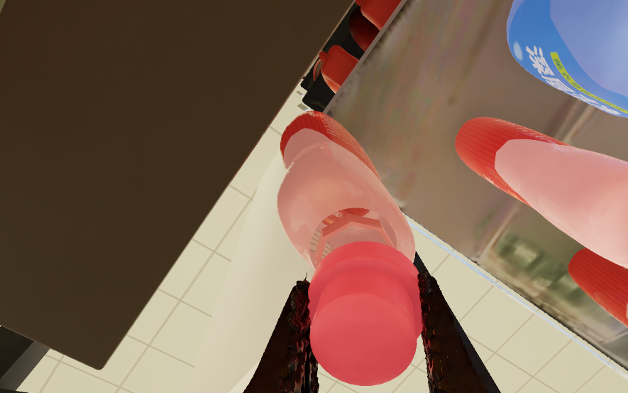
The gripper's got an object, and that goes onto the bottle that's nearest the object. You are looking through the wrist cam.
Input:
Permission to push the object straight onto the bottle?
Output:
Not yet. Tilt the object's back end 9° to the right and 8° further from the camera, pivoting on its leading end. Then guide it straight on.
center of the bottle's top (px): (356, 258)
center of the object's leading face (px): (366, 295)
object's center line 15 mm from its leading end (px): (364, 319)
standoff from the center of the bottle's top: 25.6 mm
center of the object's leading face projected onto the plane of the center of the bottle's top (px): (355, 258)
